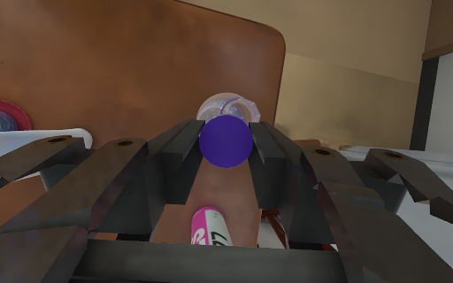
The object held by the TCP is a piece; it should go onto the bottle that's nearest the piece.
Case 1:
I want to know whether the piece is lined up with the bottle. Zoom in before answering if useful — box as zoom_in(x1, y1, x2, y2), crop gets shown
zoom_in(160, 80, 290, 210)
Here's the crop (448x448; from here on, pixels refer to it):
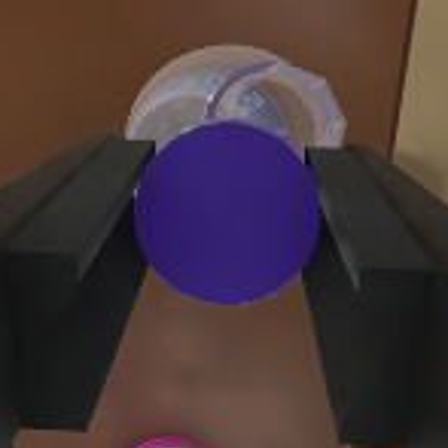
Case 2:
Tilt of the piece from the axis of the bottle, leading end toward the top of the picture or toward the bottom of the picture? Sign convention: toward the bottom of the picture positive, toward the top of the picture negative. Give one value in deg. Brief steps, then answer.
Leading end at (227, 205)
10 mm back along its center line: (226, 215)
If it were straight, that would be at (238, 208)
The difference has a component of 7.7 px toward the bottom of the picture
At about 5.82 px/mm, that's 7.7 / 5.82 = 1.3 mm
Its tail end leans asin(1.3 / 10) = 7° that way, so its leading end points toward the top of the picture
Answer: -7
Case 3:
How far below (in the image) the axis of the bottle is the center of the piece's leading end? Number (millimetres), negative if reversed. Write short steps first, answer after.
Leading end at (227, 205), bottle at (285, 128)
Gap along the axis ≈ 10.3 mm
Pushed straight on, it lands at (218, 204)
Its miss has a component of 76.1 px toward the bottom of the picture
Scale that way ≈ 4.82 px/mm
Offset = 76.1 / 4.82 = 15.8 mm
Answer: 15.8
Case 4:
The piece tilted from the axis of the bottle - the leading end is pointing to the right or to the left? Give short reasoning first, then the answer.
Leading end at (227, 205)
10 mm back along its center line: (226, 215)
If it were straight, that would be at (238, 208)
The difference has a component of 11.7 px to the left
At about 5.72 px/mm, that's 11.7 / 5.72 = 2.0 mm
Its tail end leans asin(2.0 / 10) = 12° that way, so its leading end points to the right
Answer: Right
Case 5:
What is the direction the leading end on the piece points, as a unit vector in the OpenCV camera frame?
[0.02, -0.18, 0.98]
